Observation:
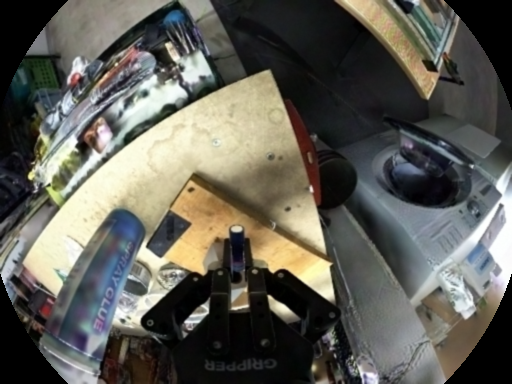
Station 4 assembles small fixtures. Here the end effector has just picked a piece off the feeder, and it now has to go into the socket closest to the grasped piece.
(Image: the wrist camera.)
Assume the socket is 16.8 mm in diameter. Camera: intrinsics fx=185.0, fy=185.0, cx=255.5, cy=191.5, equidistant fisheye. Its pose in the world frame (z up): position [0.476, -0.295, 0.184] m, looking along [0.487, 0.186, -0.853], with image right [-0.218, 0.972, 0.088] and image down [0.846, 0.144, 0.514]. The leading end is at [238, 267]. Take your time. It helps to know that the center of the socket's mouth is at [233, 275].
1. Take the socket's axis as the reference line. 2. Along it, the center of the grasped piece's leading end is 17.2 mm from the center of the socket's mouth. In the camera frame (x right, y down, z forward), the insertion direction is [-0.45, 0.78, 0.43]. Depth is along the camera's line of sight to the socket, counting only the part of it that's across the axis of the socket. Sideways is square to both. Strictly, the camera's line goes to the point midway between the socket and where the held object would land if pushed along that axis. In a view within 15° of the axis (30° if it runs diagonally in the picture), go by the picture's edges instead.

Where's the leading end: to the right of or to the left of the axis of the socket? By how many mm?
1 mm left
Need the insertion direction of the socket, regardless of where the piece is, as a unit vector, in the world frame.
[0.97, -0.25, 0.00]
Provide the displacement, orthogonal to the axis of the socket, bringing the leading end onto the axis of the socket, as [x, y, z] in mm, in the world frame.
[0.4, 1.6, -0.8]
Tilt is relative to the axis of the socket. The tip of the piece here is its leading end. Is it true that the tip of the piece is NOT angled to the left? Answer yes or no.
yes
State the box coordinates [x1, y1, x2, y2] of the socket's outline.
[226, 269, 240, 282]
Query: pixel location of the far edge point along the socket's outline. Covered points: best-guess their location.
[237, 271]
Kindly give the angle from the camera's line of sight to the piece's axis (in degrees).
43
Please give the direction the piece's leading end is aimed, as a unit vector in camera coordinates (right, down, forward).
[-0.02, 0.92, 0.40]
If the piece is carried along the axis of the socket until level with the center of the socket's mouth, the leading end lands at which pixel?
[232, 276]
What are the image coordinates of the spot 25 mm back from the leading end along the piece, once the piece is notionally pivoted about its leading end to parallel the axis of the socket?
[248, 253]
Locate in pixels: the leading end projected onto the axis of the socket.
[239, 267]
